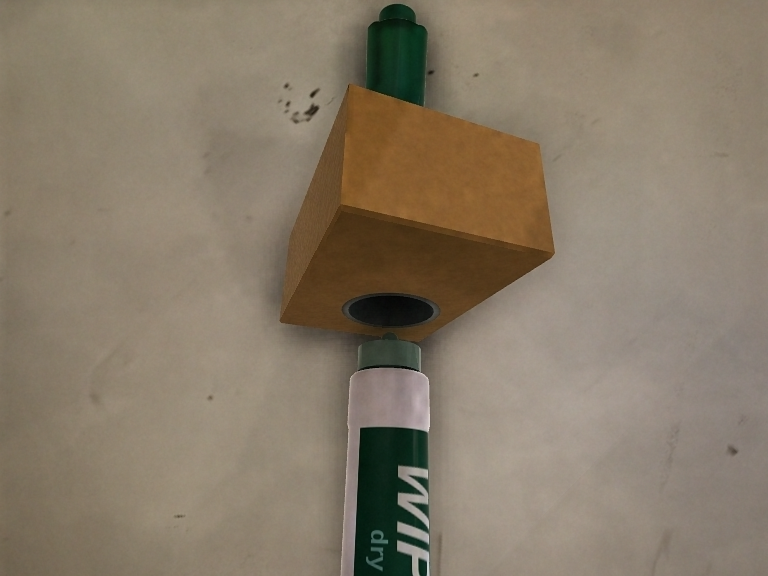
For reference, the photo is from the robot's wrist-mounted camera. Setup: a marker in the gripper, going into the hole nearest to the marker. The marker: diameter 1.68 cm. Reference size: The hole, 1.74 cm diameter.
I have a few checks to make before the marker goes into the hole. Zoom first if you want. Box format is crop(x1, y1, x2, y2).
crop(220, 196, 600, 576)
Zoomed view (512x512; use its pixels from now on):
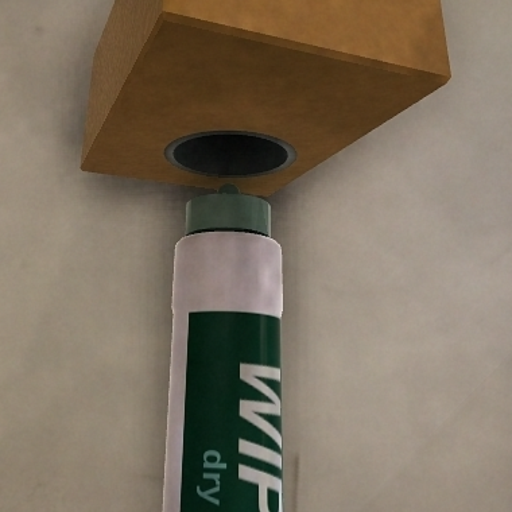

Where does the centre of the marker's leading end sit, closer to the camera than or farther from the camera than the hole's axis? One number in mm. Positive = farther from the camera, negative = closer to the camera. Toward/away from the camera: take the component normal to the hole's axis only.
9.3

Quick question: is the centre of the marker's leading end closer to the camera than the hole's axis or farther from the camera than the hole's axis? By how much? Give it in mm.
9.3 mm farther

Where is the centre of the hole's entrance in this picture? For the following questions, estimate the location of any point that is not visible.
(230, 156)

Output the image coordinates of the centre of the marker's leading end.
(228, 183)

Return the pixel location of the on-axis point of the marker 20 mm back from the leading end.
(226, 309)

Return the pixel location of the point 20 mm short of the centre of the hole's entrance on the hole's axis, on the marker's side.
(227, 291)

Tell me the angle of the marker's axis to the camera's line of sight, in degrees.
70.5

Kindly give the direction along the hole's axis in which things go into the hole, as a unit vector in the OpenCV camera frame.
[0.02, -0.92, 0.40]

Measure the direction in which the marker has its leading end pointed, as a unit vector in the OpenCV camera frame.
[0.02, -0.91, 0.42]

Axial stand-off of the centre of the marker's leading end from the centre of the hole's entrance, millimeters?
1.3 mm

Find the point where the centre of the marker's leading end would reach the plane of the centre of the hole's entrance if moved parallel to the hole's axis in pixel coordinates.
(228, 176)

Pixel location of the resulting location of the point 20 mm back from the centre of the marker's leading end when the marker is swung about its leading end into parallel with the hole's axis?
(226, 309)
